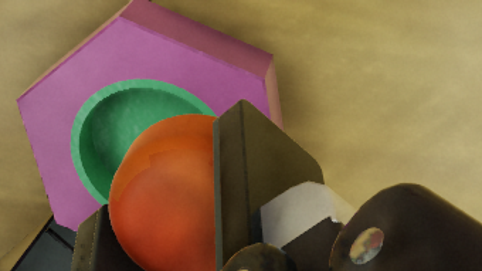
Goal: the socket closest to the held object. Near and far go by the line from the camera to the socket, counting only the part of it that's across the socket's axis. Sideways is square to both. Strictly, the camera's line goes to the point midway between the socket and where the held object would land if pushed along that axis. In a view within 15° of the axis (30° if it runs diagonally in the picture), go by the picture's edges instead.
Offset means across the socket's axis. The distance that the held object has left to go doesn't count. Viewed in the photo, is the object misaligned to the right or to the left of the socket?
Right
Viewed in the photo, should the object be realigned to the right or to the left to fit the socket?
Left
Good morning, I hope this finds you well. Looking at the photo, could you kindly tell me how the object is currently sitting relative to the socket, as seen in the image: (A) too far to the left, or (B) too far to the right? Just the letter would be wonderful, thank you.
B
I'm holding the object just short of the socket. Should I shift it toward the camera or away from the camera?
I should shift it away from the camera.
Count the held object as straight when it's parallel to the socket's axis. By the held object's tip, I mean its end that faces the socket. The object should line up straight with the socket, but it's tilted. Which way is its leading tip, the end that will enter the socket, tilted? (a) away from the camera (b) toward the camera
a
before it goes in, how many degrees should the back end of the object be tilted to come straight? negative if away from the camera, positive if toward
-2°
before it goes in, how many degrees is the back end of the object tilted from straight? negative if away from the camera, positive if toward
+2°
